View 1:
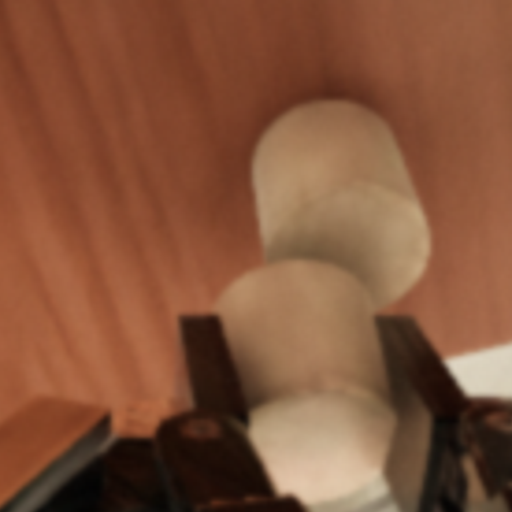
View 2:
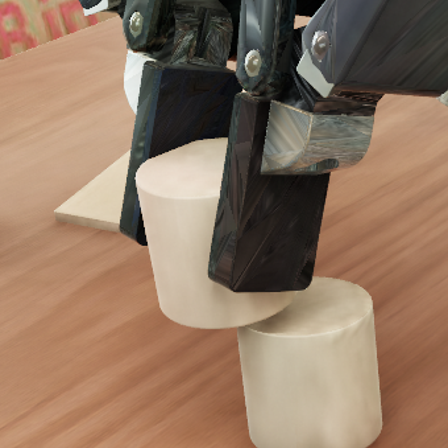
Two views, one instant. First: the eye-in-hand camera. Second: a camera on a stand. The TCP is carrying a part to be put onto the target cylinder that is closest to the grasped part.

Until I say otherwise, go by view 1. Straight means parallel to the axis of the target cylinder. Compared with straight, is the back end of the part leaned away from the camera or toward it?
Away from the camera
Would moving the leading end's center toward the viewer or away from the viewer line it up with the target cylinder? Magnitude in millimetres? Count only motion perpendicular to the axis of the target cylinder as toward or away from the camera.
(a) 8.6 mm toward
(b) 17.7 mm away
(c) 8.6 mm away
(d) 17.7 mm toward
a
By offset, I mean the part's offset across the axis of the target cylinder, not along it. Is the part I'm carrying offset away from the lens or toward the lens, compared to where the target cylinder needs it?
It's offset away from the lens.
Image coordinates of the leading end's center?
(289, 321)
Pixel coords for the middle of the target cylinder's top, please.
(349, 255)
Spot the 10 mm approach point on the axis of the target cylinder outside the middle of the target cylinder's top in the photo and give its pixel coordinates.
(359, 292)
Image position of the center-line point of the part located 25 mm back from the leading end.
(310, 431)
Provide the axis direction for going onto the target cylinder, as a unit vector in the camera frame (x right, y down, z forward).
[0.00, -0.61, 0.79]
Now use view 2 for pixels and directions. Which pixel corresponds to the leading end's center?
(229, 295)
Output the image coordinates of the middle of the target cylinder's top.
(303, 304)
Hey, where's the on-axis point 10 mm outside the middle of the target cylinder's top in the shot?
(299, 260)
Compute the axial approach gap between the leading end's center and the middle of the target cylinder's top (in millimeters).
3.2 mm
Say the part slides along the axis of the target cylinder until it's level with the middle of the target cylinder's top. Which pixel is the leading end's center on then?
(230, 309)
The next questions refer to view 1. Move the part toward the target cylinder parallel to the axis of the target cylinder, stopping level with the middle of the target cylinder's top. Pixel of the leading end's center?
(287, 309)
